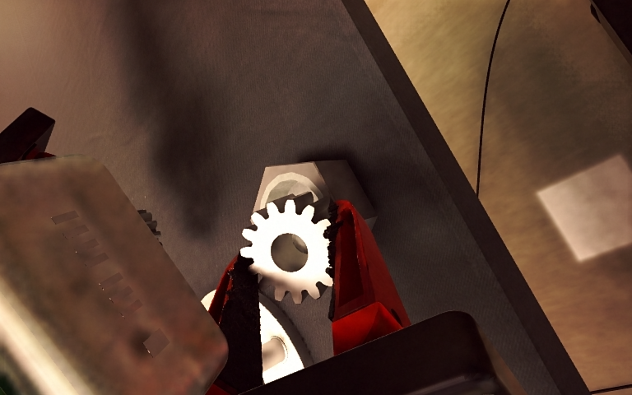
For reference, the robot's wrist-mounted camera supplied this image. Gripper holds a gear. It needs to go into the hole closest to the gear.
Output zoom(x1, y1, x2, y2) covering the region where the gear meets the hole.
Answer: zoom(170, 130, 420, 380)
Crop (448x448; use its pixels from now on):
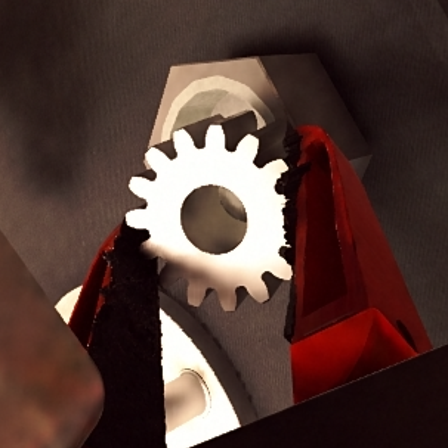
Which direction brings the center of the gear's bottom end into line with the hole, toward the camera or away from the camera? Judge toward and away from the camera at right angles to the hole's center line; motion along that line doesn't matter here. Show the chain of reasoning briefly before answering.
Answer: Leading end at [247, 192], hole at [219, 165]
Gap along the axis ≈ 11.2 mm
Pushed straight in, it lands at [275, 185]
Its miss has a component of 49.6 px toward the camera
Scale that way ≈ 2.65 px/mm
Offset = 49.6 / 2.65 = 18.7 mm
So: Away
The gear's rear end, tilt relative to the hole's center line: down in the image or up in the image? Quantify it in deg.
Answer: Down, 7°
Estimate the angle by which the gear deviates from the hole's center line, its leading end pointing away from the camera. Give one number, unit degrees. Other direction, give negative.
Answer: 24
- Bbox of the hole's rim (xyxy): [168, 88, 278, 239]
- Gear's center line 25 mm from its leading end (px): [213, 219]
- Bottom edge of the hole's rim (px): [237, 240]
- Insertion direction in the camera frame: [0.65, -0.11, 0.75]
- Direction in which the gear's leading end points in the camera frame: [0.27, -0.13, 0.95]
